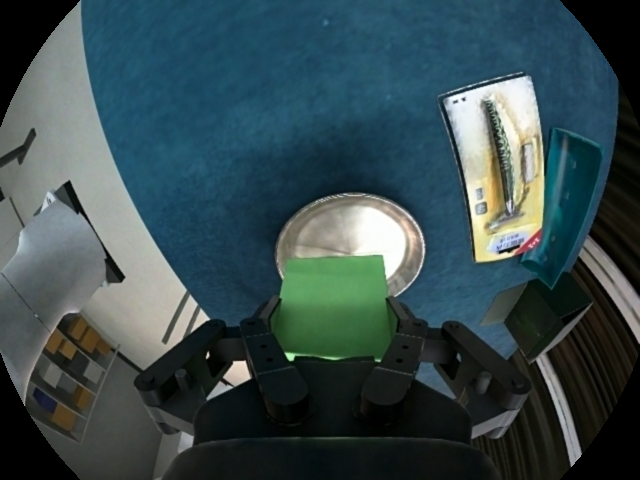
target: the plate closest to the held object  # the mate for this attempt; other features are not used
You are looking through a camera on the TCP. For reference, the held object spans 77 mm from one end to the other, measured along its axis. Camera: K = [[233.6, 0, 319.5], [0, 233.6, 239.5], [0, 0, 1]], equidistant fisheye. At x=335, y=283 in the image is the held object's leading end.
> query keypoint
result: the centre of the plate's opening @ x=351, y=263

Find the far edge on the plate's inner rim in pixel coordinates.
x=352, y=308
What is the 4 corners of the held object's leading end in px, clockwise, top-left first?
x=285, y=257, x=383, y=254, x=374, y=302, x=296, y=304
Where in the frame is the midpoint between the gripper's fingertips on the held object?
x=333, y=310
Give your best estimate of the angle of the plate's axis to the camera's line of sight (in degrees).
42°
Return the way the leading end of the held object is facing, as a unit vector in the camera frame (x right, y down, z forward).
[0.01, -0.63, 0.77]
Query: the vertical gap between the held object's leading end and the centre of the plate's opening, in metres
0.027 m
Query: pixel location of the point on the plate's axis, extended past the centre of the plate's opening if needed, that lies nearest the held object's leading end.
x=353, y=285
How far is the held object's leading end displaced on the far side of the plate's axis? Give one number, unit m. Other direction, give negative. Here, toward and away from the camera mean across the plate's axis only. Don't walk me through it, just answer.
-0.004
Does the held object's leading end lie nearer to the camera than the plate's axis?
Yes
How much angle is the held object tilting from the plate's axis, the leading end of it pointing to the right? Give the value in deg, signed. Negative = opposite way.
0
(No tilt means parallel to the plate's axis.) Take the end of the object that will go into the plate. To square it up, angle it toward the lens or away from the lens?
Away from the lens
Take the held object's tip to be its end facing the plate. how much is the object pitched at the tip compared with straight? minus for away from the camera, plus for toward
+3°
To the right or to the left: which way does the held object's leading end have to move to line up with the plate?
Right
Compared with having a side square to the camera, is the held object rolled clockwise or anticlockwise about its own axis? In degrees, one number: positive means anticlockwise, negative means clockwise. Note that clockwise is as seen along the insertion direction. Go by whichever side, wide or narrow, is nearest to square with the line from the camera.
-1
